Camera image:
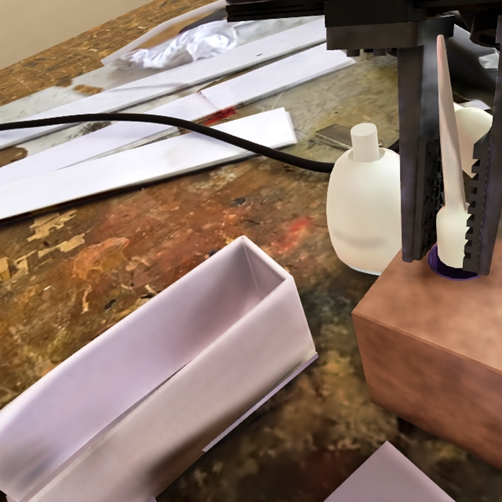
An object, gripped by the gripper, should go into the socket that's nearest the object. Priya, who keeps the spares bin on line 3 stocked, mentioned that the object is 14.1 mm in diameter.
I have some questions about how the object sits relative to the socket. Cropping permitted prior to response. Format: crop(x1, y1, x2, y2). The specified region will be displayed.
crop(252, 60, 502, 310)
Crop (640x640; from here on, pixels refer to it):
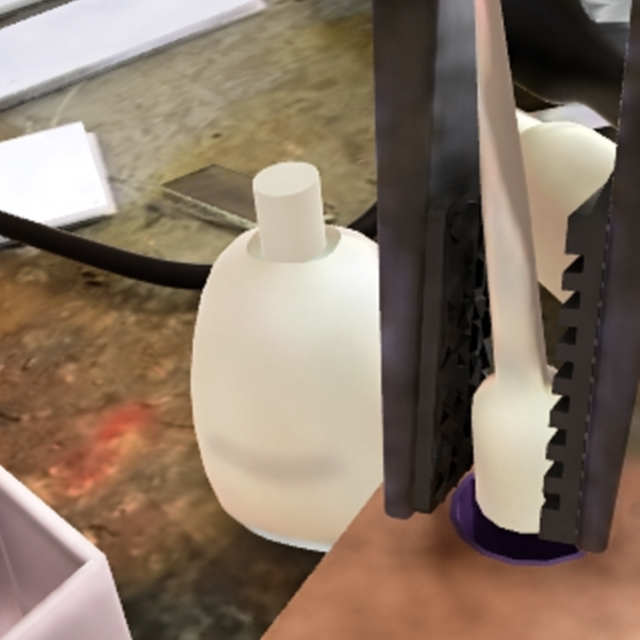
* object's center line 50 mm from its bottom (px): [505, 184]
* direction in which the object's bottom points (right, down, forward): [0.33, 0.65, 0.68]
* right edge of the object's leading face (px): [593, 488]
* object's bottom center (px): [533, 491]
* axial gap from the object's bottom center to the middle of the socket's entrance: 3 mm
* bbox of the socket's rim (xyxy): [456, 458, 611, 560]
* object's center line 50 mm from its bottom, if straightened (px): [529, 158]
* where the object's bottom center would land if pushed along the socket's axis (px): [533, 507]
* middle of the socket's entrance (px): [532, 507]
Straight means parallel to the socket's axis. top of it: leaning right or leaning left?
left
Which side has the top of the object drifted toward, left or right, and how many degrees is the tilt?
Left, 3°
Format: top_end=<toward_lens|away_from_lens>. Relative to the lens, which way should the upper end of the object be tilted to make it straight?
top_end=away_from_lens
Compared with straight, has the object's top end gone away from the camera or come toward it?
Toward
